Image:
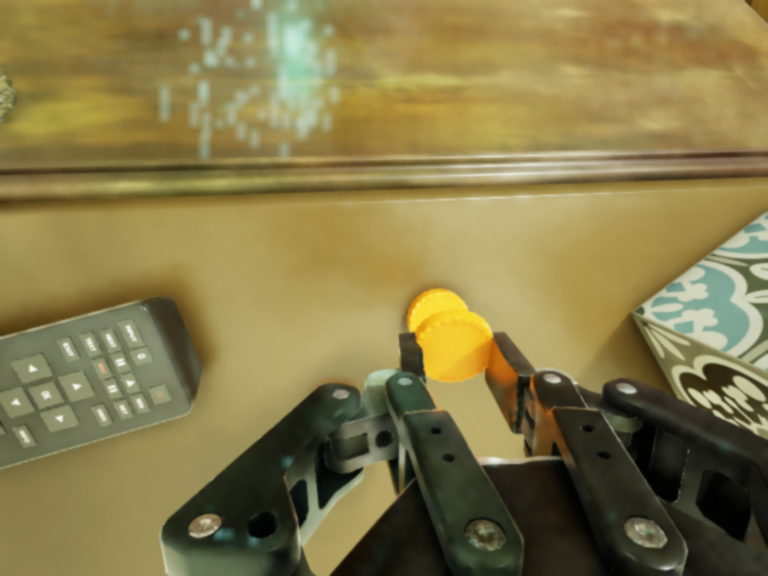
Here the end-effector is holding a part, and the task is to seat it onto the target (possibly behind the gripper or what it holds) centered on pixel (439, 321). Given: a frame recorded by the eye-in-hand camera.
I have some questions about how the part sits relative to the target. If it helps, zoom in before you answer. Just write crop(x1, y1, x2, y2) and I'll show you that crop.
crop(330, 200, 540, 410)
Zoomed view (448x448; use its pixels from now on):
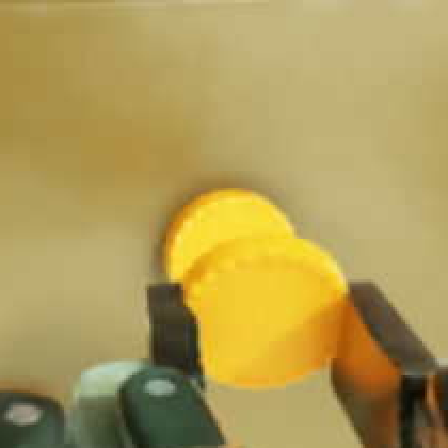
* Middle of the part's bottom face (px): [259, 302]
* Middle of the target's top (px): [234, 259]
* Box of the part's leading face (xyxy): [173, 231, 345, 366]
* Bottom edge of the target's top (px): [231, 321]
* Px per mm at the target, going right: 4.0
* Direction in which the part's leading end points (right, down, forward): [-0.01, -0.51, 0.86]
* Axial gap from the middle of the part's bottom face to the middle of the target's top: 47 mm
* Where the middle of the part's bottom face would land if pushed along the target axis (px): [195, 224]
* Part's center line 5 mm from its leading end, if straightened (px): [267, 313]
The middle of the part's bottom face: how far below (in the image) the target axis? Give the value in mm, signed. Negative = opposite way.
-9
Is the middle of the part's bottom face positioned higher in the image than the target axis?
Yes
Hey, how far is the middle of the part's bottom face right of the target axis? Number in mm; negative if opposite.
-10
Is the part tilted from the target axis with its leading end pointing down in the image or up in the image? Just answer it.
Up
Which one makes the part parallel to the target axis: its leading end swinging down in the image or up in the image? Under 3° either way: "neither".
Down
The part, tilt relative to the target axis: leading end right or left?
Right
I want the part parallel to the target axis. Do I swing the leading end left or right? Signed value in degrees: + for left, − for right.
9
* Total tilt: 17°
